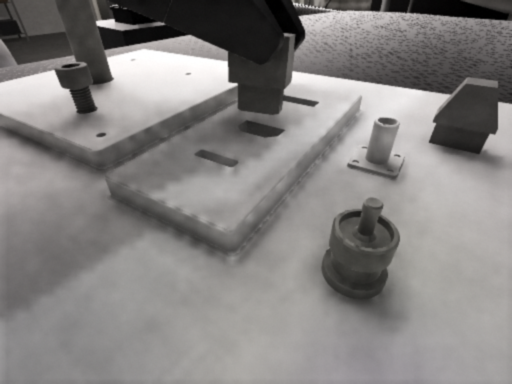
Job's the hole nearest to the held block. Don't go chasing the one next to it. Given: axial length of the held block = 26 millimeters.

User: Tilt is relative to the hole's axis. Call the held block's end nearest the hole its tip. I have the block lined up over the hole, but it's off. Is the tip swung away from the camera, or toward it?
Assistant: Toward the camera.

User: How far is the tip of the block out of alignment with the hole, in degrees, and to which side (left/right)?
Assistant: 3 degrees, left
